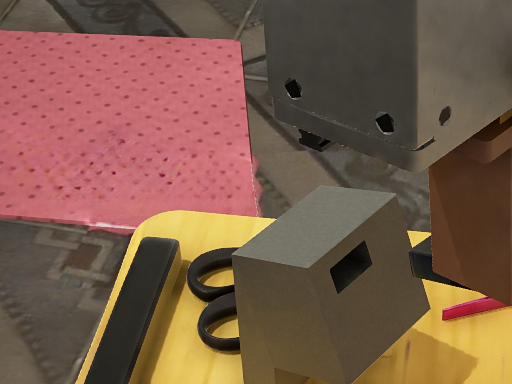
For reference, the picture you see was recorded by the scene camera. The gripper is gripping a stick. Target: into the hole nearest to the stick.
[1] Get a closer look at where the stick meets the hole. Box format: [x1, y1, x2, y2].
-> [330, 140, 500, 310]
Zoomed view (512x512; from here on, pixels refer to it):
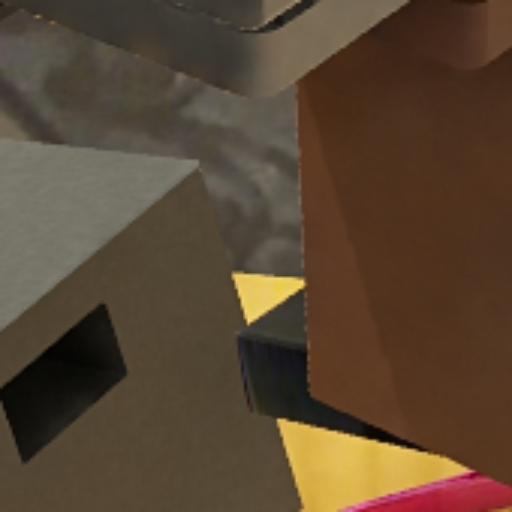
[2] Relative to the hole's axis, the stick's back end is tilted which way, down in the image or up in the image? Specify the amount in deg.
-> down, 3°
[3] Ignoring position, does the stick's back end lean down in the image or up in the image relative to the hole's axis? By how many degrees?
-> down, 3°
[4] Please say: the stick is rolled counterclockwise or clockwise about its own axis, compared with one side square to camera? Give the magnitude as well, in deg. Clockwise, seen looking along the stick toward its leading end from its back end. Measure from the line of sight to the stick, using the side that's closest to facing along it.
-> counterclockwise, 33°
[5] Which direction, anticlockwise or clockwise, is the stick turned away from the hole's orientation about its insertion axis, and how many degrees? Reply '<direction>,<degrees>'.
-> clockwise,7
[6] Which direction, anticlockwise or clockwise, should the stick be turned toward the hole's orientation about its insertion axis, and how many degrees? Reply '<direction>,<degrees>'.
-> anticlockwise,7
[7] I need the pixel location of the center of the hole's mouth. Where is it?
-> (64, 382)
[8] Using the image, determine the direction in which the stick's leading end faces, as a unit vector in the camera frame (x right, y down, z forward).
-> [-0.69, -0.14, 0.71]
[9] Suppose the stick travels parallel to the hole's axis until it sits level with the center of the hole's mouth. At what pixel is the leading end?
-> (76, 301)
